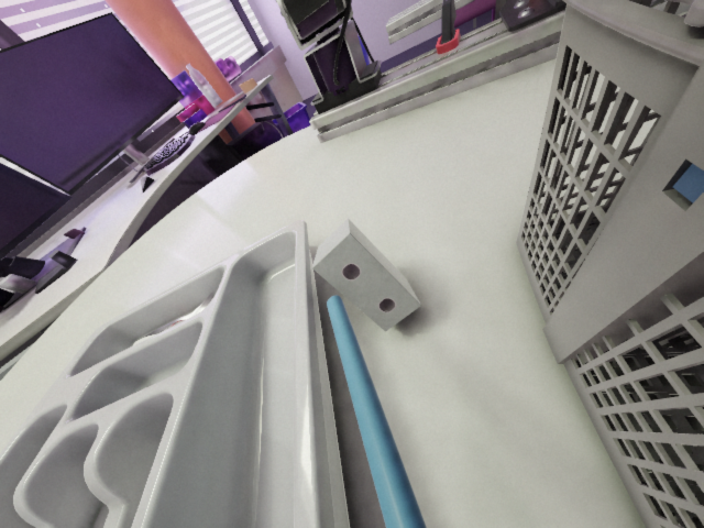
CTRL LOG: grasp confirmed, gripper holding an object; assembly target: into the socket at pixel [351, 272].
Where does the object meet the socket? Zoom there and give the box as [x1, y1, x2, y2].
[280, 240, 400, 360]
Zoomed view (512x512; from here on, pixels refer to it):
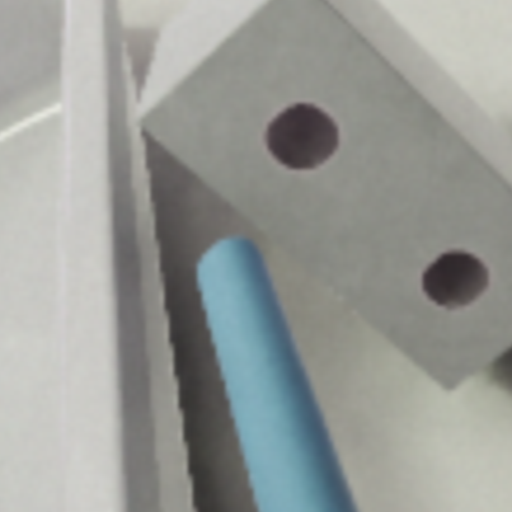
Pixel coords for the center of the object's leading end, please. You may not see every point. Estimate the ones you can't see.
x=229, y=263
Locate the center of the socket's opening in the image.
x=302, y=137
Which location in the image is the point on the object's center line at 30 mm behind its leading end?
x=290, y=454
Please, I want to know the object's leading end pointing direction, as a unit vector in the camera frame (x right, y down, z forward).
[-0.25, -0.39, 0.89]
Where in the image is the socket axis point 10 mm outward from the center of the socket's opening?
x=305, y=175
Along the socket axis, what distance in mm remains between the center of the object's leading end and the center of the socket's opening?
15.0 mm
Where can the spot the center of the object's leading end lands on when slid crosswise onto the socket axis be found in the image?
x=307, y=197
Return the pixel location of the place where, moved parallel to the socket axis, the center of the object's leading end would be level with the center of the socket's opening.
x=233, y=197
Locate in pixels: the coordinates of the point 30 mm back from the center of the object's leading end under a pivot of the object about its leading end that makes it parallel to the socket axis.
x=217, y=463
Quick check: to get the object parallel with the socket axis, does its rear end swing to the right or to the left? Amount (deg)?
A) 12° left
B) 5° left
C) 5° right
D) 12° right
A
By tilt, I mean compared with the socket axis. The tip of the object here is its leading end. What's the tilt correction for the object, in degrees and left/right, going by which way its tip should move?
12° right
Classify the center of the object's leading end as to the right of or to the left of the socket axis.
Left
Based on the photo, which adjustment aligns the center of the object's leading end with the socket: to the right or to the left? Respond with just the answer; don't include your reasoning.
Right
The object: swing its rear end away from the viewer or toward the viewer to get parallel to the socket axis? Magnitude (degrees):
0°
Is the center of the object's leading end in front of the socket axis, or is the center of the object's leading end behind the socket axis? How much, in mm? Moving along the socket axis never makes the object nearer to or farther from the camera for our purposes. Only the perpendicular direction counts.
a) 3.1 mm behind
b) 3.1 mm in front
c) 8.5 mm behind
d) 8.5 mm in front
c
